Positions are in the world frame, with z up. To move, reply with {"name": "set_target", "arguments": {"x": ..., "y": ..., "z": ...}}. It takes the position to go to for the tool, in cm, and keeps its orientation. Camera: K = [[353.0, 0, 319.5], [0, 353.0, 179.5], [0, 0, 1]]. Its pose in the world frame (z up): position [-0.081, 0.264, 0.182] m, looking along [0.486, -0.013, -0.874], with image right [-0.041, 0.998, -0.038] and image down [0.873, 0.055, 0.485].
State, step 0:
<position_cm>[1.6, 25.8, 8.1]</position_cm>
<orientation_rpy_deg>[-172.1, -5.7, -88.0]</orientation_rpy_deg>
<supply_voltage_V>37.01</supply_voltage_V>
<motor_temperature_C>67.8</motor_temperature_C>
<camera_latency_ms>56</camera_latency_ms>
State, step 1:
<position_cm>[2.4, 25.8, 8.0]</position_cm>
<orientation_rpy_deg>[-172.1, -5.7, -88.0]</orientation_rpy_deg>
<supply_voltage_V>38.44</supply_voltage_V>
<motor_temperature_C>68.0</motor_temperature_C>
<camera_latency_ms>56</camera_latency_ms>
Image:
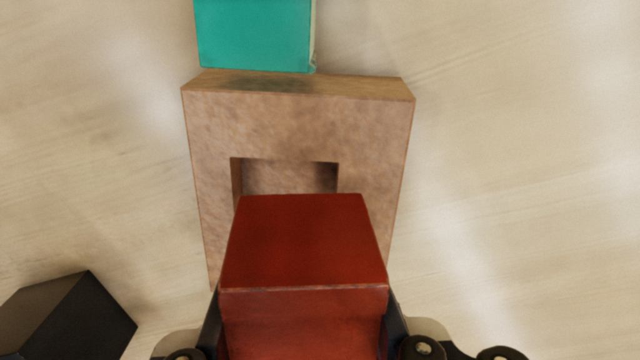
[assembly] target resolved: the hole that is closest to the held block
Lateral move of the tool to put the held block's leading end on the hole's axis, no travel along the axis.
{"name": "set_target", "arguments": {"x": 2.2, "y": 24.7, "z": 8.0}}

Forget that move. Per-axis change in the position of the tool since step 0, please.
[0.8, 0.0, -0.1]

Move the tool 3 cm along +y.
{"name": "set_target", "arguments": {"x": 2.4, "y": 28.8, "z": 8.0}}
